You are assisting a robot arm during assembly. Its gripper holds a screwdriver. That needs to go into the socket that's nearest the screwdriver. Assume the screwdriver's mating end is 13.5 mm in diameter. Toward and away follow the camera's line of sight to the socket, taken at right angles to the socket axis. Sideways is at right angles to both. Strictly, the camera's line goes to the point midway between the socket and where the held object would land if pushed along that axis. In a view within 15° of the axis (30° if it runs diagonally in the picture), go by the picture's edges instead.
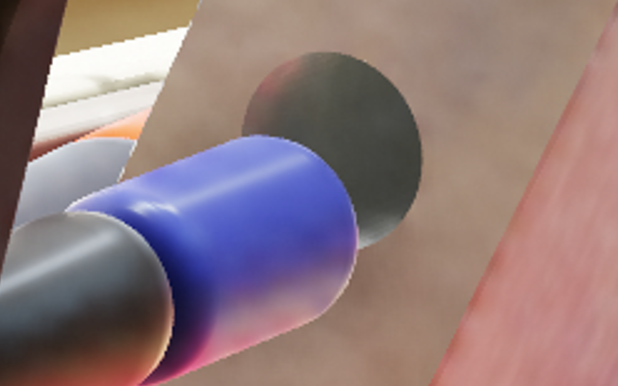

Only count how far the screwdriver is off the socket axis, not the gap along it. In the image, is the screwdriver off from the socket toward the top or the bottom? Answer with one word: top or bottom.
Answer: bottom
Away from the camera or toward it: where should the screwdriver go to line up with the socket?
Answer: Away from it
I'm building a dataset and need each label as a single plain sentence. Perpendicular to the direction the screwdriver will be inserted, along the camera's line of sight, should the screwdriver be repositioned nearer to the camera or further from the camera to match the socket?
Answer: It should be repositioned further from the camera.
